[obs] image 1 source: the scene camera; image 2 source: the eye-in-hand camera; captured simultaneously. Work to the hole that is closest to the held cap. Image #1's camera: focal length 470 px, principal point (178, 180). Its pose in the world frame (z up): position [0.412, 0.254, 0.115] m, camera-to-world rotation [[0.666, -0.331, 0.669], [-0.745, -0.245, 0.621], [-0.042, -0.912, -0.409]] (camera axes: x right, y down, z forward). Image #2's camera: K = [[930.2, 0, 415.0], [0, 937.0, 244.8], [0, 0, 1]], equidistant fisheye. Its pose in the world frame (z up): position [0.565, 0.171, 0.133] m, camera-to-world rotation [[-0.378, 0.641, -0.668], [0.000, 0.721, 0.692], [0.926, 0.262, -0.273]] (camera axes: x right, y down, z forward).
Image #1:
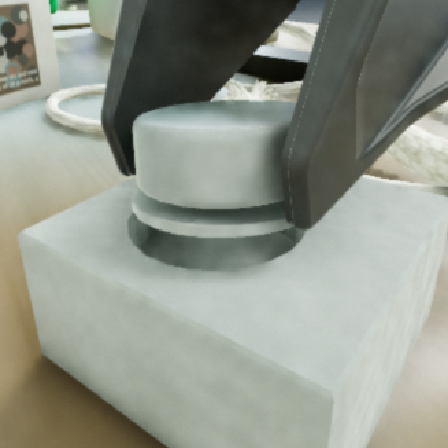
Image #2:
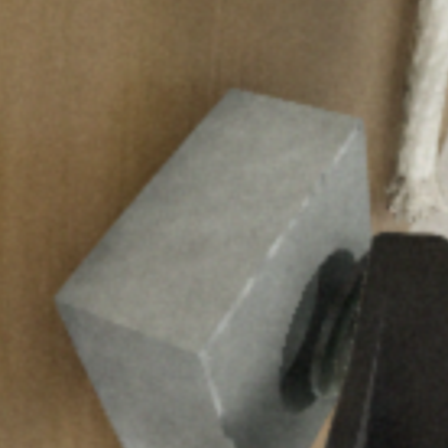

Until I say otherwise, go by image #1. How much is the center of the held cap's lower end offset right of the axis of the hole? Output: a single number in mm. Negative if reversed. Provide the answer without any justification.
1.8
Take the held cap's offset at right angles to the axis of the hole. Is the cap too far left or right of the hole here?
right
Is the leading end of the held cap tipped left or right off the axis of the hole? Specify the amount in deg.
Right, 1 deg
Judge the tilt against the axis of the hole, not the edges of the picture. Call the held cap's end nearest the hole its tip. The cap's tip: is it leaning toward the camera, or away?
toward
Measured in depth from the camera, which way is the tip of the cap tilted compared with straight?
Toward the camera
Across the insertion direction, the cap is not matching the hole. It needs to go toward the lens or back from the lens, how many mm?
Back from the lens, 4.5 mm.
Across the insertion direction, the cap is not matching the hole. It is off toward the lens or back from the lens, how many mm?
Toward the lens, 4.5 mm.
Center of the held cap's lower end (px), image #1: (226, 199)
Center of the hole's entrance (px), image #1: (216, 217)
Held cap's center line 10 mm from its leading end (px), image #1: (225, 138)
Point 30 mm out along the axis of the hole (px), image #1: (214, 40)
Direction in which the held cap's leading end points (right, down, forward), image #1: [0.05, 0.96, 0.29]
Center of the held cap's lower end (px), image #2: (355, 316)
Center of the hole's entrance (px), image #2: (321, 331)
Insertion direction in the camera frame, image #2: [-0.93, -0.26, 0.27]
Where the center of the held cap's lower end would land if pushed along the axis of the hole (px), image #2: (325, 306)
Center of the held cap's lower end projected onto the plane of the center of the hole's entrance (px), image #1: (226, 231)
